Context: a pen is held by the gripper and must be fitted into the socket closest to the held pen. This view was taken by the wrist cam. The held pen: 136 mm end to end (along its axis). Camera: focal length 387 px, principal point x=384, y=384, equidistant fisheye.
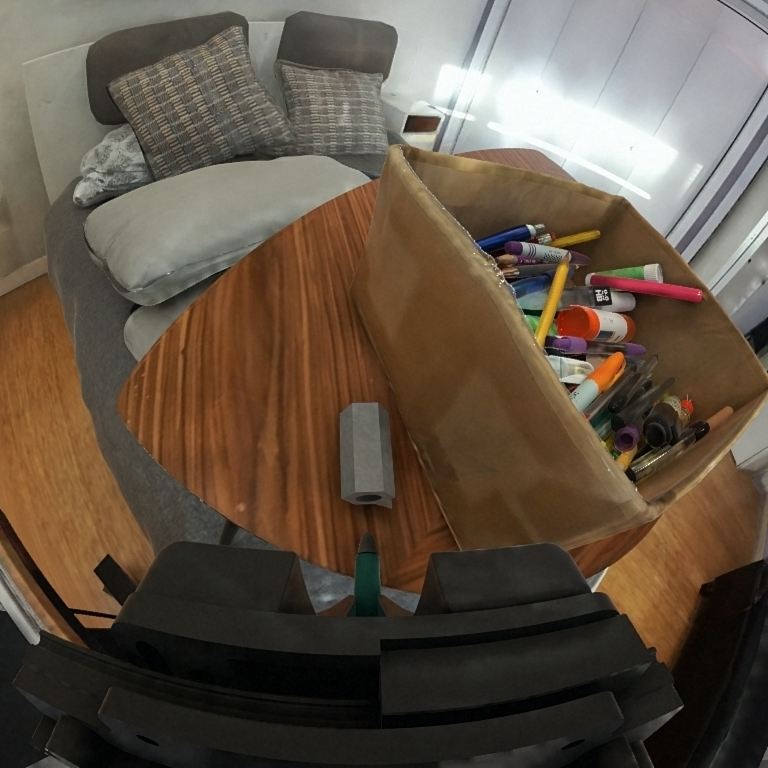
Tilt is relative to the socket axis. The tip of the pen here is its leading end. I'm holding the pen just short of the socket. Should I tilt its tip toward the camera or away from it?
Toward the camera.
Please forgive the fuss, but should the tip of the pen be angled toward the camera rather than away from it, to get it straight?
Yes
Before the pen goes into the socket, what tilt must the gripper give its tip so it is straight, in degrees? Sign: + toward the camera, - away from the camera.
+10.1°
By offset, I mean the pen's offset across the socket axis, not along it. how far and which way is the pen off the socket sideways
1 mm left
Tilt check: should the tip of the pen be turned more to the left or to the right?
left
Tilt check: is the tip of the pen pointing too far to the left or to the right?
right
